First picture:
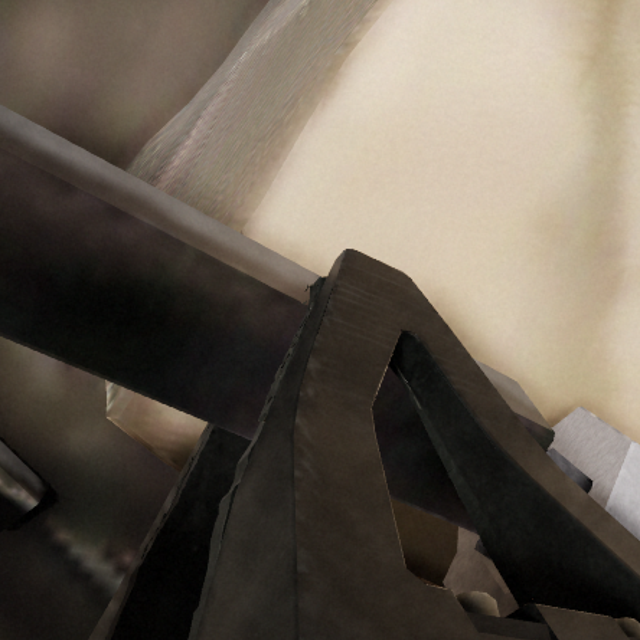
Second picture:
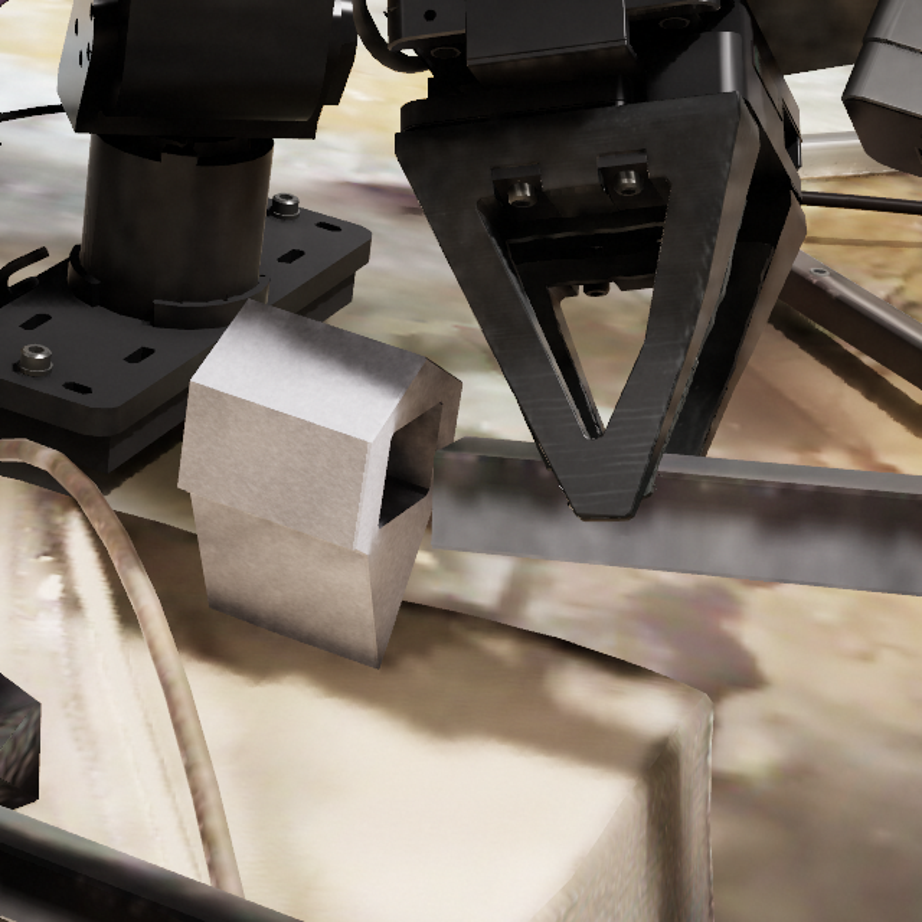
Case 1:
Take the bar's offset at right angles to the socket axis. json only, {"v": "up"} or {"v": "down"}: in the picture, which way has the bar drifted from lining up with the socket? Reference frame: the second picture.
{"v": "down"}
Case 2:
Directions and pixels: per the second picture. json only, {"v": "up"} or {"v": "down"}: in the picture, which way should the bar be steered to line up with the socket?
{"v": "up"}
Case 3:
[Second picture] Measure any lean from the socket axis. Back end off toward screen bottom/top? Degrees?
Toward screen top, 13°
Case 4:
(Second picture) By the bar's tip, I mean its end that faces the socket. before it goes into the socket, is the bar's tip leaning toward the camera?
yes
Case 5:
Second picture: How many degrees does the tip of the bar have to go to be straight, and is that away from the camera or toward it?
3°, away from the camera
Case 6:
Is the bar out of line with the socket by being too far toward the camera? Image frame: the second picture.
Yes
